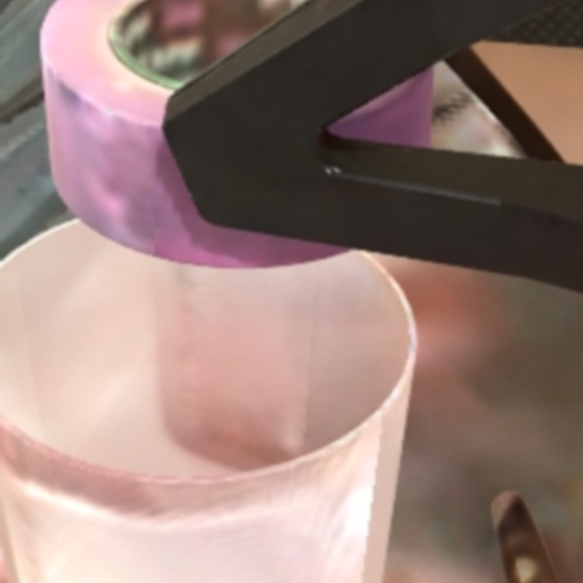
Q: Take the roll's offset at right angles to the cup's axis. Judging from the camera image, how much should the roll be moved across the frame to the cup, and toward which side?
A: 6 mm toward the left

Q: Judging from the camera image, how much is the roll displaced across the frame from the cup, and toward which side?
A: 6 mm toward the right

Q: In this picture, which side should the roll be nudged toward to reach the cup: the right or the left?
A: It should be nudged toward the left.

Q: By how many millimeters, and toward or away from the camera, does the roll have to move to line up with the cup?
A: 2 mm away from the camera.

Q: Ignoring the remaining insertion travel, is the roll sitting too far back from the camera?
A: No.

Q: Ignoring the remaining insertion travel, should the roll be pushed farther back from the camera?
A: Yes.

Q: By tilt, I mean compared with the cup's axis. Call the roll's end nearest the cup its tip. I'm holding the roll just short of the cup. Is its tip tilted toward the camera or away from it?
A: Toward the camera.
